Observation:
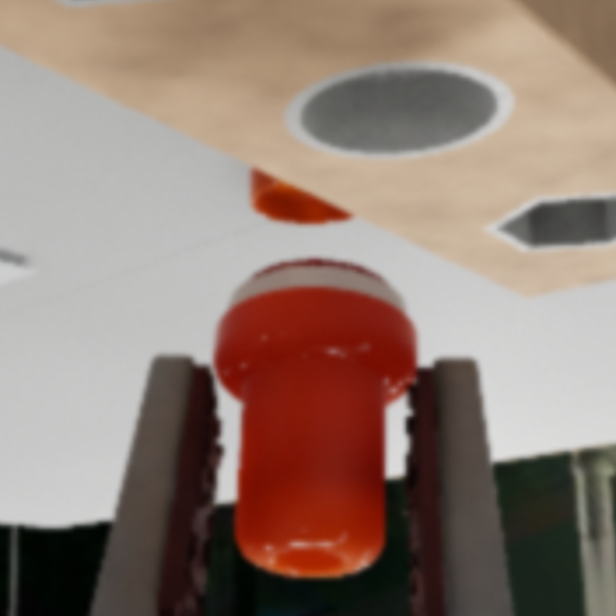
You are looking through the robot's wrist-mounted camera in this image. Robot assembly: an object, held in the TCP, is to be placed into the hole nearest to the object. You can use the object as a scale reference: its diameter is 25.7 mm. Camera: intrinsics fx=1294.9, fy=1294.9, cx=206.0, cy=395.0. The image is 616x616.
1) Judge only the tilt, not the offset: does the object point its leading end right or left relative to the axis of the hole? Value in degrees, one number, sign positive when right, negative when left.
2

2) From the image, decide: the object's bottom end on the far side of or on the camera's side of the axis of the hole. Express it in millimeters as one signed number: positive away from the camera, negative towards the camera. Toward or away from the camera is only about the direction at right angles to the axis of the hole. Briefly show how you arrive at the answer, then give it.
Leading end at (316, 299), hole at (397, 114)
Gap along the axis ≈ 26.6 mm
Pushed straight in, it lands at (311, 108)
Its miss has a component of 10.6 px towards the camera
Scale that way ≈ 3.18 px/mm
Offset = 10.6 / 3.18 = 3.3 mm
Final answer: -3.3

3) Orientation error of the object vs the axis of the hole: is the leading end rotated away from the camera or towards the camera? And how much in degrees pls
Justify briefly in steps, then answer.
If it were straight, the object would be seen about 73° from end-on
It's seen about 61° from end-on
Its back end leans 73 - 61 = 12° towards the camera, so its leading end points away from the camera
Final answer: 12° away

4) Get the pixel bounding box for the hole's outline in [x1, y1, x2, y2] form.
[300, 69, 497, 153]

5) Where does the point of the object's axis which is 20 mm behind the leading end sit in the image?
(312, 441)

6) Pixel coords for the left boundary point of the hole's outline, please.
(300, 120)

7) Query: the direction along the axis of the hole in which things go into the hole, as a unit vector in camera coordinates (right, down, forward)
[-0.01, -0.98, 0.22]

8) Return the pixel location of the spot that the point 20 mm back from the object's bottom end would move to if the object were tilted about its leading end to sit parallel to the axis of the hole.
(321, 451)

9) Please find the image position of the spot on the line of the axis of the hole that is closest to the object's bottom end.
(406, 303)

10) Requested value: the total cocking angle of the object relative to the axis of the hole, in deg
13
